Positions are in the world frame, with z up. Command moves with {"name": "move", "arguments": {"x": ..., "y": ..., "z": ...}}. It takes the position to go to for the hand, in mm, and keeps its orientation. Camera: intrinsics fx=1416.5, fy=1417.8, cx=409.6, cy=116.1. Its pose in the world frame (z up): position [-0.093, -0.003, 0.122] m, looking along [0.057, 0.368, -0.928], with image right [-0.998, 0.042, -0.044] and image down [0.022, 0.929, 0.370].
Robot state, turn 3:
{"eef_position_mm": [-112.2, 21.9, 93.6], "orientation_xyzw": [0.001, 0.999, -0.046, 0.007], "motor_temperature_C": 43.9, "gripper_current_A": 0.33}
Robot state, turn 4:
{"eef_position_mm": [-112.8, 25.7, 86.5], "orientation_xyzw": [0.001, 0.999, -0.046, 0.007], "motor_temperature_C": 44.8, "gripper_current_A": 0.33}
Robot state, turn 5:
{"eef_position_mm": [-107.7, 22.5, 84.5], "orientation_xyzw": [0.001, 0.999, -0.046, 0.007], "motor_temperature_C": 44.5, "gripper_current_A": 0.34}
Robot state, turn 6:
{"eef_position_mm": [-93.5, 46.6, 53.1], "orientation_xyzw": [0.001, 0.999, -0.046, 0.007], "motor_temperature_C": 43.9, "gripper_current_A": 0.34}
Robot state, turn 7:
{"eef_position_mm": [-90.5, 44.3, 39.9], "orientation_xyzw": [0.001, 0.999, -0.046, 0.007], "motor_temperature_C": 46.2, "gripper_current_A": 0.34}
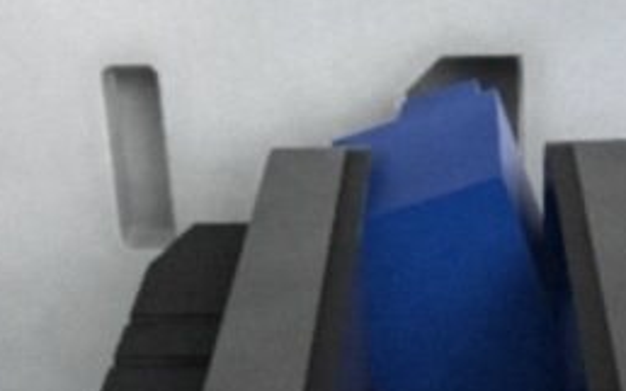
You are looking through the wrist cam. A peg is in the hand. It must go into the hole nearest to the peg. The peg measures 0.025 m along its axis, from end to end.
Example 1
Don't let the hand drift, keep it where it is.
{"name": "move", "arguments": {"x": -90.5, "y": 44.3, "z": 39.9}}
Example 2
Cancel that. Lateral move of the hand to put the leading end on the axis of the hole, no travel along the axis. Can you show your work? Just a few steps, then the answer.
Now at [-90.5, 44.3, 39.9]
Move by [0.1, 0.2, 0.0]
x: -90.5 + 0.1 = -90.4
y: 44.3 + 0.2 = 44.5
z: 39.9 + 0.0 = 39.9
=> {"name": "move", "arguments": {"x": -90.4, "y": 44.5, "z": 39.9}}
